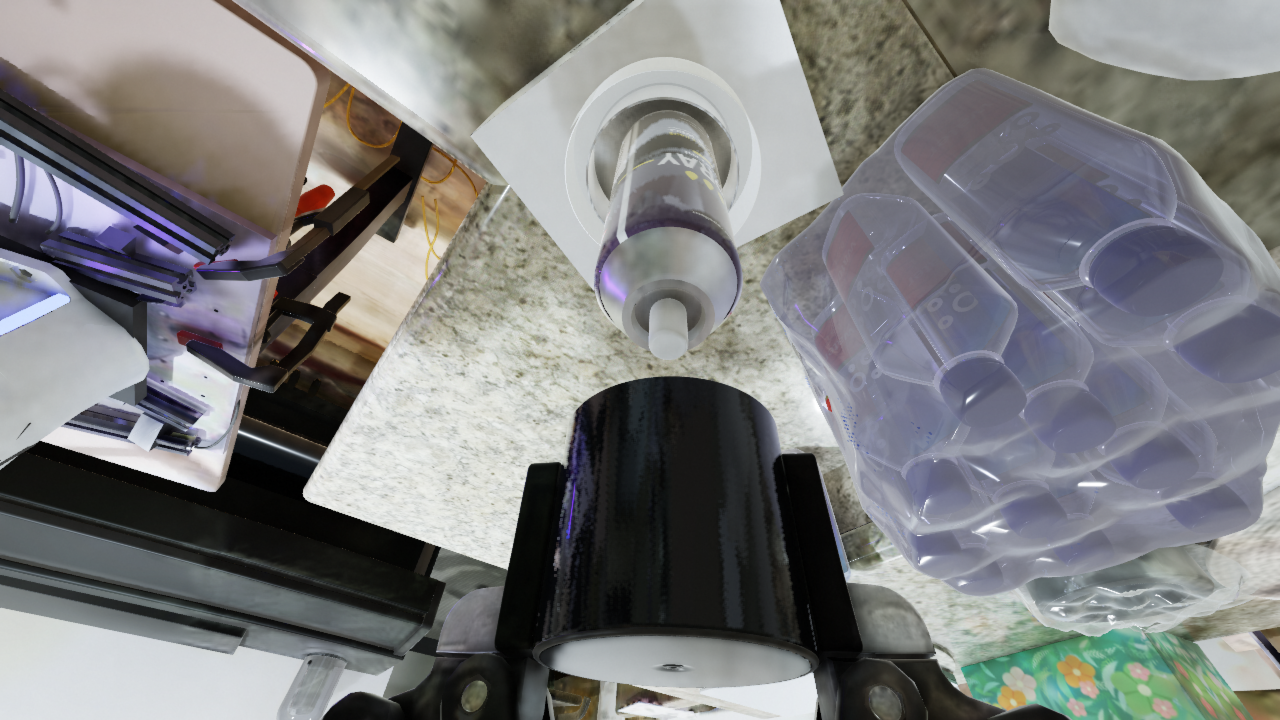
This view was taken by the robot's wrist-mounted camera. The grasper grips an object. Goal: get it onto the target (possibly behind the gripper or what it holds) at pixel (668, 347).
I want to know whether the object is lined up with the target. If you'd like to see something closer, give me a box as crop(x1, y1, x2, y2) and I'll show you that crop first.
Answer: crop(490, 290, 830, 630)
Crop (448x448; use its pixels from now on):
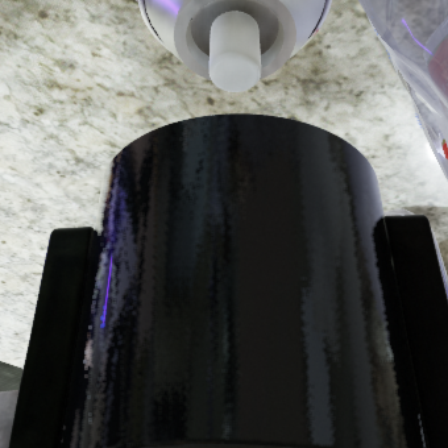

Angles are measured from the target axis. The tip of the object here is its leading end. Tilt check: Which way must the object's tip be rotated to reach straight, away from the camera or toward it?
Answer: The tip must be rotated 5° away from the camera.

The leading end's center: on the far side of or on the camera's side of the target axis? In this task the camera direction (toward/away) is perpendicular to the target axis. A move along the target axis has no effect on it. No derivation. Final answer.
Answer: far side

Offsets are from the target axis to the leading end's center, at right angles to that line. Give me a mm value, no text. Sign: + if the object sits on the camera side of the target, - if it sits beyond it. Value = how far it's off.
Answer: -3

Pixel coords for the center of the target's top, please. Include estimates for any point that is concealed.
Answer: [235, 75]

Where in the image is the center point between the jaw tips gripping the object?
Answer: [237, 231]

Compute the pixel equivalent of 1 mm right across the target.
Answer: 4.4

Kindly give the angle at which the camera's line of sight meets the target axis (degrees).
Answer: 41 degrees

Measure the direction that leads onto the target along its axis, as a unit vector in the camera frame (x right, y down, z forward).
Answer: [0.04, -0.67, 0.74]

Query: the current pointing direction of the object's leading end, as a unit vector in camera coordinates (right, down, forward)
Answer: [0.04, -0.74, 0.67]

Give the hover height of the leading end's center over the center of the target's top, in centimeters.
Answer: 3.3 cm

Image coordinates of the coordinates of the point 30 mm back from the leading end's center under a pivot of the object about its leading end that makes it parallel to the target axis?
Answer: [240, 358]

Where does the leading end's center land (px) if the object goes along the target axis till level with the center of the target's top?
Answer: [236, 86]

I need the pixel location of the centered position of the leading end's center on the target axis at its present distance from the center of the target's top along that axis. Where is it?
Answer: [236, 190]
